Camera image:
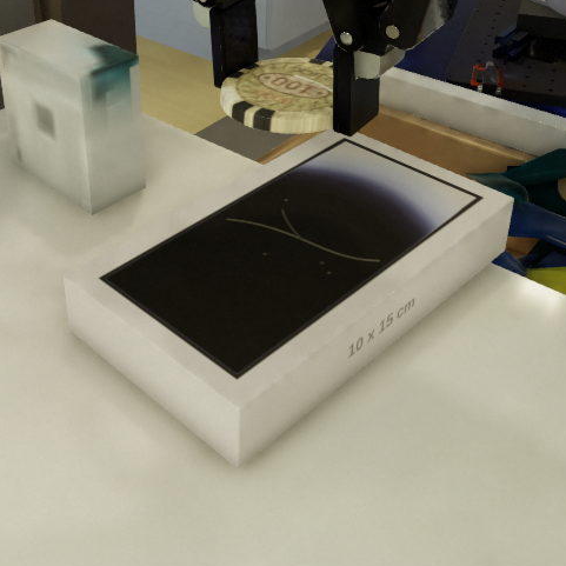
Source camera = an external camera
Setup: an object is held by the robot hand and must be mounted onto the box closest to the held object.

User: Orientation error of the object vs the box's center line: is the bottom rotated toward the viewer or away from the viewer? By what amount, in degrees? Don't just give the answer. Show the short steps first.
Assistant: If it were straight, the object would be seen about 63° from end-on
It's seen about 64° from end-on
Its back end leans 64 - 63 = 1° away from the viewer, so its bottom points toward the viewer
Answer: 1° toward
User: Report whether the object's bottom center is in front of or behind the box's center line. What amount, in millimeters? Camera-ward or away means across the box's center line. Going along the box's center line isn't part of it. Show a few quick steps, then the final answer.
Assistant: Bottom at (291, 100), box at (299, 234)
Gap along the axis ≈ 55.3 mm
Pushed straight on, it lands at (287, 212)
Its miss has a component of 21.2 px away from the viewer
Scale that way ≈ 1.35 px/mm
Offset = 21.2 / 1.35 = 15.7 mm
Answer: 15.7 mm behind
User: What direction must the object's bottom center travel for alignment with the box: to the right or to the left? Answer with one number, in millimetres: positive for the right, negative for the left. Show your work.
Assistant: Bottom at (291, 100), box at (299, 234)
Gap along the axis ≈ 55.3 mm
Pushed straight on, it lands at (287, 212)
Its miss has a component of 12.1 px to the left
Scale that way ≈ 2.36 px/mm
Offset = 12.1 / 2.36 = 5.1 mm
Answer: 5.1
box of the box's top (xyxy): [61, 122, 516, 410]
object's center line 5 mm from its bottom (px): (292, 89)
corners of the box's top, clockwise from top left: (61, 275), (337, 122), (516, 197), (238, 410)
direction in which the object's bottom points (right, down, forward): [0.04, 0.88, 0.46]
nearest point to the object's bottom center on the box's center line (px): (304, 119)
